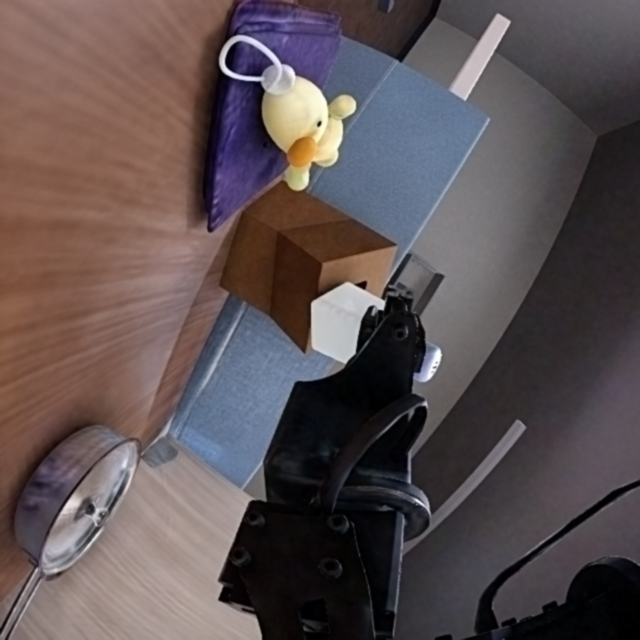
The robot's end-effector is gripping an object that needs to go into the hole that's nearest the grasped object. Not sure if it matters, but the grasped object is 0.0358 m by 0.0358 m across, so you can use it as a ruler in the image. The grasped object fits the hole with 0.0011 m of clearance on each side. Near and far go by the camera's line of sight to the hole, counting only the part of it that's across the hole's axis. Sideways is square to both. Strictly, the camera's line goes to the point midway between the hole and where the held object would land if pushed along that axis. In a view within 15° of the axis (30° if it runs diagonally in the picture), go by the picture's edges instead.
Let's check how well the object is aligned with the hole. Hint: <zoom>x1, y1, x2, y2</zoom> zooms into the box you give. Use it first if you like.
<zoom>190, 190, 470, 470</zoom>
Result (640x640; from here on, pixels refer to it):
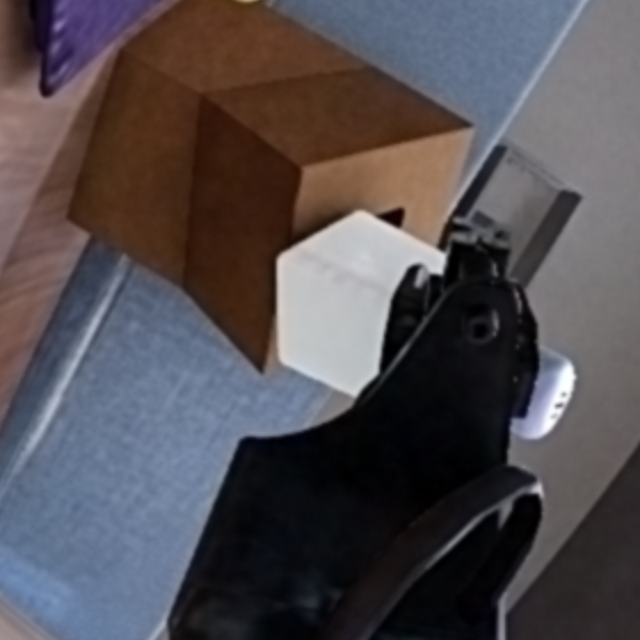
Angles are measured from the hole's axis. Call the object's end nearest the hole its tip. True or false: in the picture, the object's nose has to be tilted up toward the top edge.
True
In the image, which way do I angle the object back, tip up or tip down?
Tip up
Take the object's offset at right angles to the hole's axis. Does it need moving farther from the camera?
Yes.
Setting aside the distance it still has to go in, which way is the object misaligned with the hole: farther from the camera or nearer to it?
Nearer
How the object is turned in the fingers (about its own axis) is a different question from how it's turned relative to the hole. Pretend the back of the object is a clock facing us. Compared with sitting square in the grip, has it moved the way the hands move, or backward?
It has moved backward, 7°.
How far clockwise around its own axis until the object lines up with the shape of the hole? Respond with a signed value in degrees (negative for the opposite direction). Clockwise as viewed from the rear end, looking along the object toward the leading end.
4
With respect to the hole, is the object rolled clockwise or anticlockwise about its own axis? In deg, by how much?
anticlockwise, 4°
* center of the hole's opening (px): (349, 271)
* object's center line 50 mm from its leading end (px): (470, 359)
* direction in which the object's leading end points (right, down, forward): [-0.74, -0.38, 0.56]
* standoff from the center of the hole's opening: 6 mm
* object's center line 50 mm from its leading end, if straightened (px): (444, 397)
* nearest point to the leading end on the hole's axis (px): (362, 282)
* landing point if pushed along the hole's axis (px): (303, 271)
